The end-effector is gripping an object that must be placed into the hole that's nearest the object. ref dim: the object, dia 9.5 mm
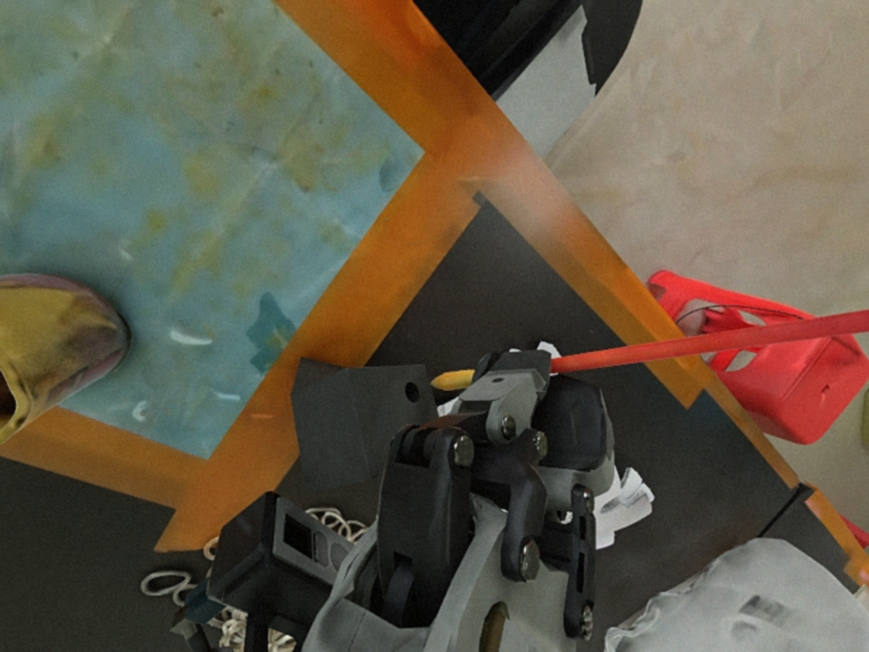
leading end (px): (430, 383)
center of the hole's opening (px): (412, 392)
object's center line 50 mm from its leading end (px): (514, 371)
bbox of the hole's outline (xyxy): [404, 382, 419, 402]
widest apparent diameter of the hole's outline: 22 px
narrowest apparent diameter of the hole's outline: 13 px
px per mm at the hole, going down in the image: 1.9
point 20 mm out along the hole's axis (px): (441, 381)
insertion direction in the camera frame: [-0.77, 0.38, 0.51]
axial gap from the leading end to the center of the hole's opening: 6 mm
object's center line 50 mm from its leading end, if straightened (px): (510, 353)
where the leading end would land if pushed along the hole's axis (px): (422, 387)
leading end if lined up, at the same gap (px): (420, 389)
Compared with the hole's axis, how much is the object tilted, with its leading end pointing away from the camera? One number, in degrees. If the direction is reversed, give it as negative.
3
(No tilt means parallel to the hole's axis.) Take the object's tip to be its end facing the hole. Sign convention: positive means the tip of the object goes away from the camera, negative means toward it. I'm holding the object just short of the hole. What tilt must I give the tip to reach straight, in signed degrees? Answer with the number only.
-3
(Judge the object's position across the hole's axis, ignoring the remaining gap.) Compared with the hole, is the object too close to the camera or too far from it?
Too far
